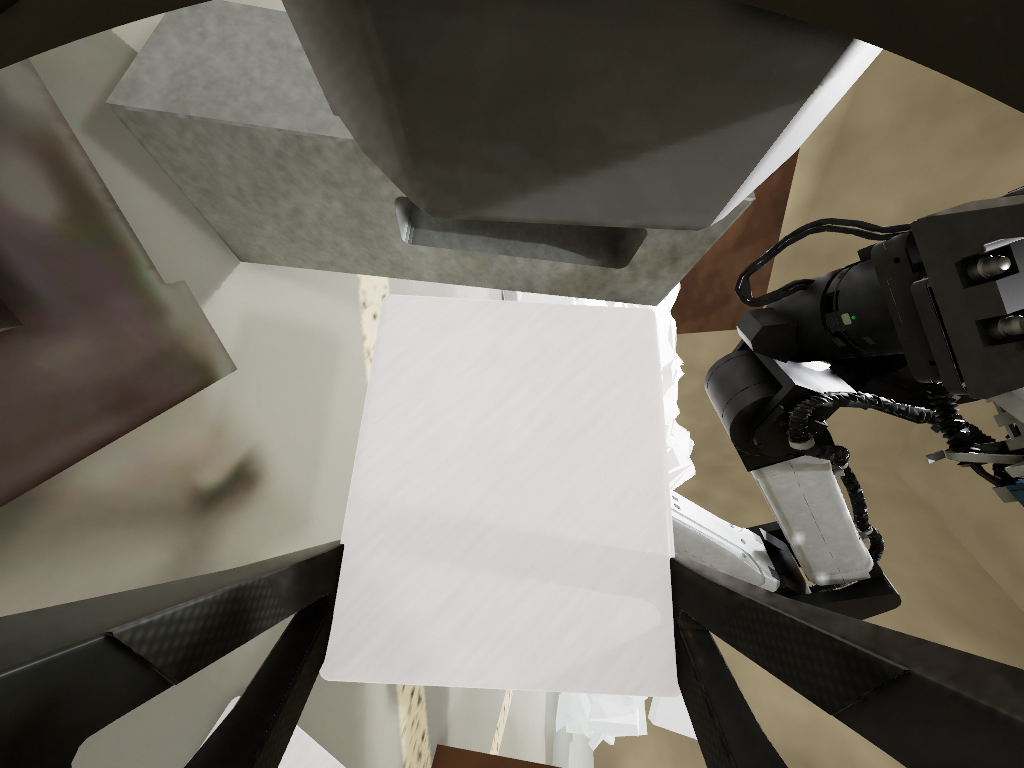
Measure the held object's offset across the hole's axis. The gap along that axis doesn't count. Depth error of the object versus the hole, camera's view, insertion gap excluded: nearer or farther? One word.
nearer

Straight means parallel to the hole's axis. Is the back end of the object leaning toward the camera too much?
No

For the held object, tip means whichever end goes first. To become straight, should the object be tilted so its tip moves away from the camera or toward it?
It should be tilted so its tip moves away from the camera.

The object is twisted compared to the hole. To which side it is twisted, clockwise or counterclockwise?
Counterclockwise
